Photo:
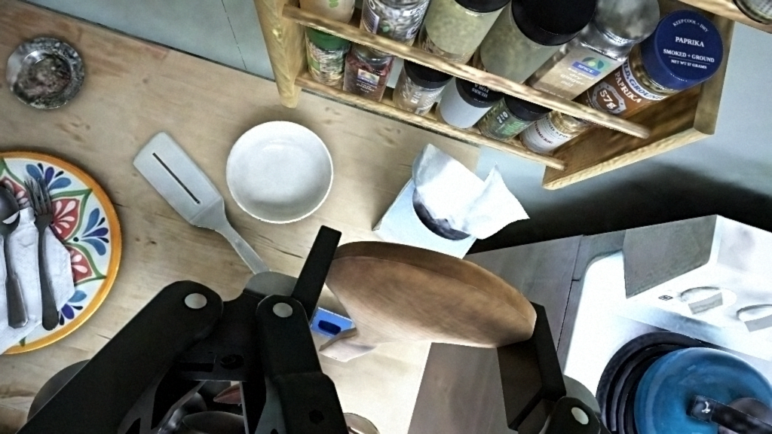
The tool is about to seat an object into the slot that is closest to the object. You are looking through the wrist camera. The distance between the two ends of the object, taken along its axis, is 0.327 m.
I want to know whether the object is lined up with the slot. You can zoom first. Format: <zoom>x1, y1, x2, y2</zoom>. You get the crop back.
<zoom>270, 300, 380, 410</zoom>
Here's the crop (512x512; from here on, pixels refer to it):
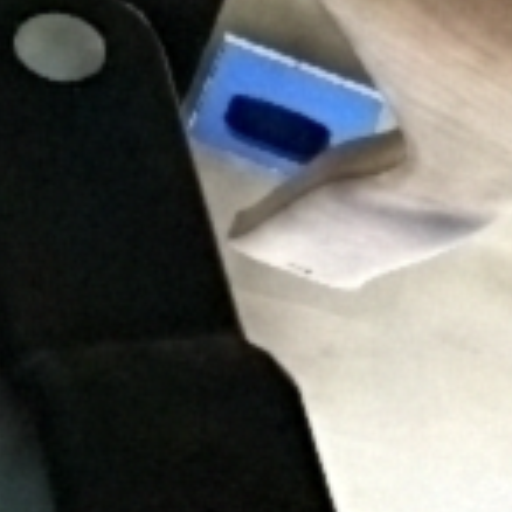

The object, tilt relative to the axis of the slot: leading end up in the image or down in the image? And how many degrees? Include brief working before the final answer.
Leading end at [292, 251]
50 mm back along its center line: [324, 233]
If it were straight, that would be at [299, 297]
The difference has a component of 62.7 px up in the image
At about 6.09 px/mm, that's 62.7 / 6.09 = 10.3 mm
Its rear end leans asin(10.3 / 50) = 12° that way, so its leading end points down in the image
So: 12° down
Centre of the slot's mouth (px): [276, 129]
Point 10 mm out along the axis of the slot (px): [277, 133]
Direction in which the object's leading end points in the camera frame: [-0.21, 0.33, 0.92]
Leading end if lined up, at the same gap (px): [296, 252]
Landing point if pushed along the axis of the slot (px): [274, 128]
